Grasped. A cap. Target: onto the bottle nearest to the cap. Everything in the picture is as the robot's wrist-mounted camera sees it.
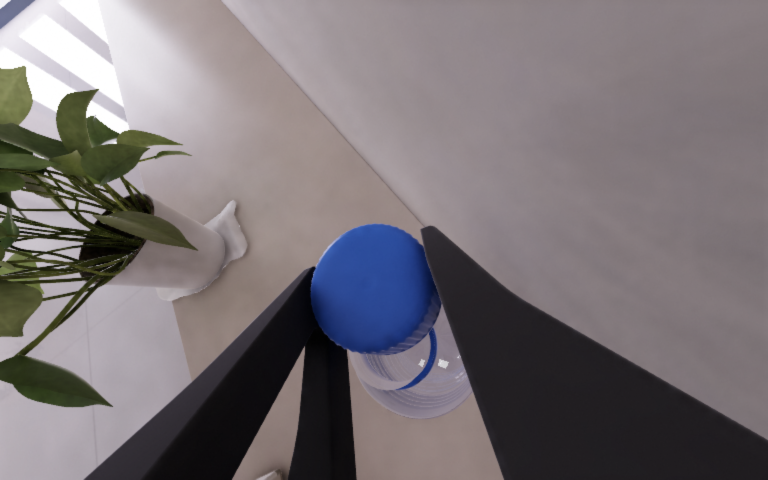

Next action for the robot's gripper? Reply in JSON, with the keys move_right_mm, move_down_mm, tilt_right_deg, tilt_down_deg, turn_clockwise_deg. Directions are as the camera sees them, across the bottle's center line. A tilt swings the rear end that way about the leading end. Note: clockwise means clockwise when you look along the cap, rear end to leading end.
{"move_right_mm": -5.1, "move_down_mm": 13.2, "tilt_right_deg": 1, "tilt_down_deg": 3, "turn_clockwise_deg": 0}
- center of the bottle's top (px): [385, 344]
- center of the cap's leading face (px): [384, 292]
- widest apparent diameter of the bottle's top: 87 px
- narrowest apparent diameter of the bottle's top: 78 px
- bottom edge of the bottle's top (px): [385, 390]
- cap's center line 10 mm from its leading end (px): [371, 284]
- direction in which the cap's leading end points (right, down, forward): [0.30, 0.37, 0.88]
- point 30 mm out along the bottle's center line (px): [347, 349]
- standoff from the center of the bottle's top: 19.7 mm
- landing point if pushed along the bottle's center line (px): [400, 300]
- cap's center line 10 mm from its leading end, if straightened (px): [372, 286]
